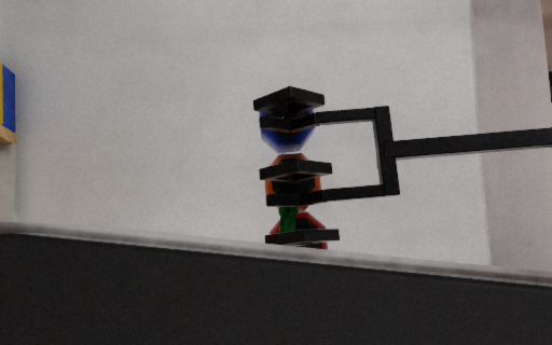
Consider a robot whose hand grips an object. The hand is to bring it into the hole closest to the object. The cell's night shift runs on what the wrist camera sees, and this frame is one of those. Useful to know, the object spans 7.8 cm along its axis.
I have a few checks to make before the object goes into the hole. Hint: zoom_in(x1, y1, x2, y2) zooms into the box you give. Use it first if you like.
zoom_in(230, 130, 350, 250)
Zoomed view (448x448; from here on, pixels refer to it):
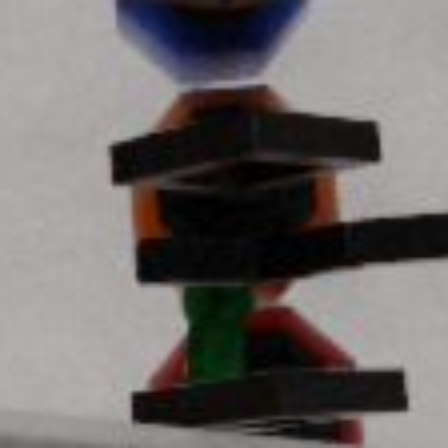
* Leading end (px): [221, 262]
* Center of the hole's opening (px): [247, 173]
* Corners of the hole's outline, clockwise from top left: [162, 181], [252, 159], [332, 166], [242, 187]
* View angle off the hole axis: 81 degrees
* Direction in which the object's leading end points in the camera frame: [0.07, -1.00, 0.00]
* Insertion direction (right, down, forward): [-0.09, -0.98, 0.17]

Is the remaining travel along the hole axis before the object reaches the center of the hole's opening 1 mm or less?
No
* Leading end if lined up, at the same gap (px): [254, 251]

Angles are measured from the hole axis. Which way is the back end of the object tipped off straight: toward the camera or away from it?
The back end is tipped away from the camera.

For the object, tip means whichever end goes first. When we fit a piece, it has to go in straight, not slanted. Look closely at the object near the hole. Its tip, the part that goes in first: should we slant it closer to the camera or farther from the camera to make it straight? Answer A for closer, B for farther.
B

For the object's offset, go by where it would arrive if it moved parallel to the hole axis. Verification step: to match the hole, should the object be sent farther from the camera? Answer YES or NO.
NO

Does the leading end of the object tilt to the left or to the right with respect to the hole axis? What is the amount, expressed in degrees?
9 degrees right

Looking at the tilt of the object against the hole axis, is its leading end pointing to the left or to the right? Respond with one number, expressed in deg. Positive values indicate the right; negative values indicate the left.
9
